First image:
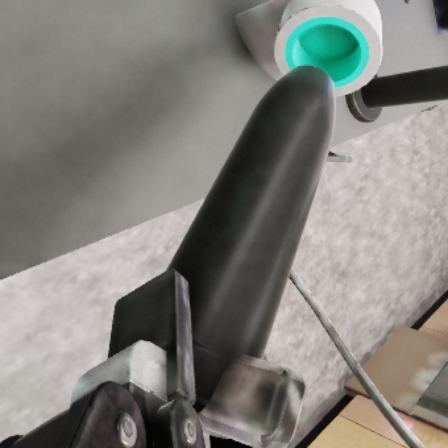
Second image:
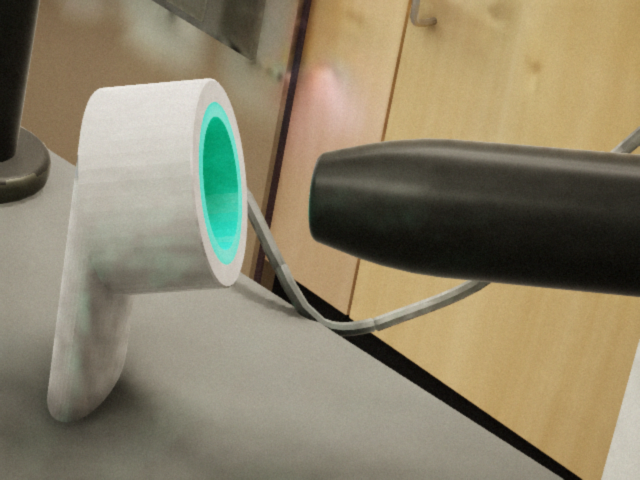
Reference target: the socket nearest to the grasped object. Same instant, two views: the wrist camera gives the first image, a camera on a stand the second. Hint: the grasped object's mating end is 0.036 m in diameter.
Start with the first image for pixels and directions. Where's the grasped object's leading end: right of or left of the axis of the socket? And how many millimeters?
left, 5.6 mm
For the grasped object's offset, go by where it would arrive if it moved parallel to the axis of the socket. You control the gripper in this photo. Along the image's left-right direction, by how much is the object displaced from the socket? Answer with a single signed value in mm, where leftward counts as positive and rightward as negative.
+5.6 mm
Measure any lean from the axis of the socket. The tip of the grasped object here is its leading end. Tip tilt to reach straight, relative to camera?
5° away from the camera.
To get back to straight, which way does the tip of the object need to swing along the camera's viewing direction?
Away from the camera
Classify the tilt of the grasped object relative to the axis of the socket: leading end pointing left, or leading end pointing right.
right
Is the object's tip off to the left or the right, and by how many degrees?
The right, 9°
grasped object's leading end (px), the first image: [310, 83]
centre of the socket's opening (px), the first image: [326, 54]
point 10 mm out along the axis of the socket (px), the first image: [324, 64]
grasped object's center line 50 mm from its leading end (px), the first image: [280, 153]
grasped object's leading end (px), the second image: [315, 196]
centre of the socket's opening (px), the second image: [221, 183]
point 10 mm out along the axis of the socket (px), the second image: [255, 180]
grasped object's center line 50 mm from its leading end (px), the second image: [492, 212]
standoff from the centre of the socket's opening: 26.9 mm
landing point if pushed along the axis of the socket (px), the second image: [222, 203]
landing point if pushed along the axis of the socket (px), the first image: [315, 55]
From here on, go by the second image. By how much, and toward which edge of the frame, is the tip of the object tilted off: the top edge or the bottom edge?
9° toward the top edge
